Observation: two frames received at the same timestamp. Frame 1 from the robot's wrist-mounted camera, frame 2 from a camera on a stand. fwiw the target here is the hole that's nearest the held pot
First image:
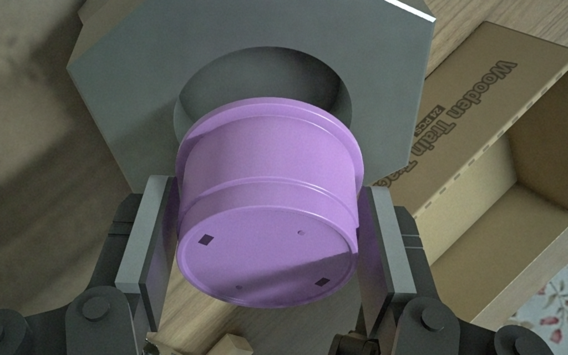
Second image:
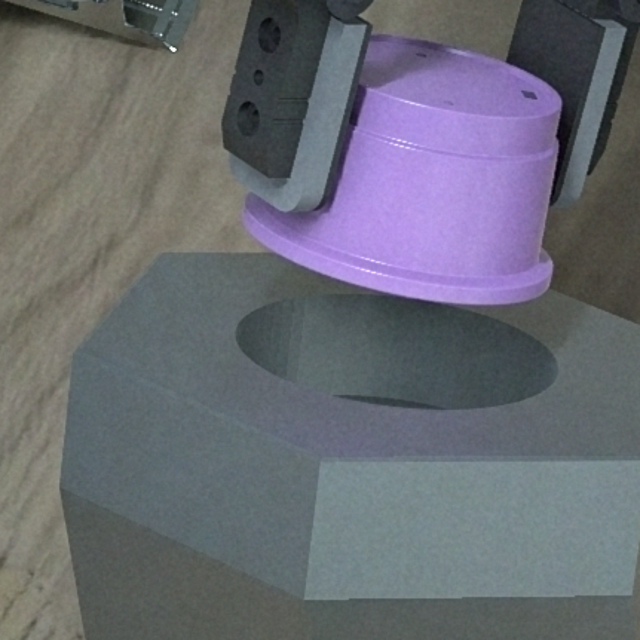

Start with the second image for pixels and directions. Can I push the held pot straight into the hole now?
Not yet. Tilt the held pot's rear end 5.7 degrees left and 2.7 degrees toward the camera, pivoting on its leading end. Shift the held pot 3 mm right and 2 mm toward the camera. Then slide it straight in.

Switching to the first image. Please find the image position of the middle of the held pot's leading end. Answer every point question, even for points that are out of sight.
[270, 172]

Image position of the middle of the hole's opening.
[264, 125]

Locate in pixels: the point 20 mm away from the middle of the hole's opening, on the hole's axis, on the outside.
[269, 168]

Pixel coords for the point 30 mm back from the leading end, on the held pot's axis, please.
[268, 252]

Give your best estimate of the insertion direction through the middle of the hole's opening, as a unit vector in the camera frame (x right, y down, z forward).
[-0.11, -0.74, 0.67]

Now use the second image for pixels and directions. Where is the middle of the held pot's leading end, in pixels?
[395, 249]

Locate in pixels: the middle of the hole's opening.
[397, 350]

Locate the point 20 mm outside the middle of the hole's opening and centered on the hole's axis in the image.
[409, 248]

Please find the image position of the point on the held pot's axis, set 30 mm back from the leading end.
[430, 95]

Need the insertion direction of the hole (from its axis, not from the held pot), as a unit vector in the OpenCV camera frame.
[-0.12, 0.93, 0.34]

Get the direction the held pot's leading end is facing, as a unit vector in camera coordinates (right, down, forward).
[-0.22, 0.93, 0.29]

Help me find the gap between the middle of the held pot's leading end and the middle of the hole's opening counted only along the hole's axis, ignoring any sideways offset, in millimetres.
19 mm

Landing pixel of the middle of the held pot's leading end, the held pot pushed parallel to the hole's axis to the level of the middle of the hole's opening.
[383, 344]

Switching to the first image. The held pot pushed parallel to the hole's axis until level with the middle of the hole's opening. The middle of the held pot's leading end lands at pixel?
[265, 133]

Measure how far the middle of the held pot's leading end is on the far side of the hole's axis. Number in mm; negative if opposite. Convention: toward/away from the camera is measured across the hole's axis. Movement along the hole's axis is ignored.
+3

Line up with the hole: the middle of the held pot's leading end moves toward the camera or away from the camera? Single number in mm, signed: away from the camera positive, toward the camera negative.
-3
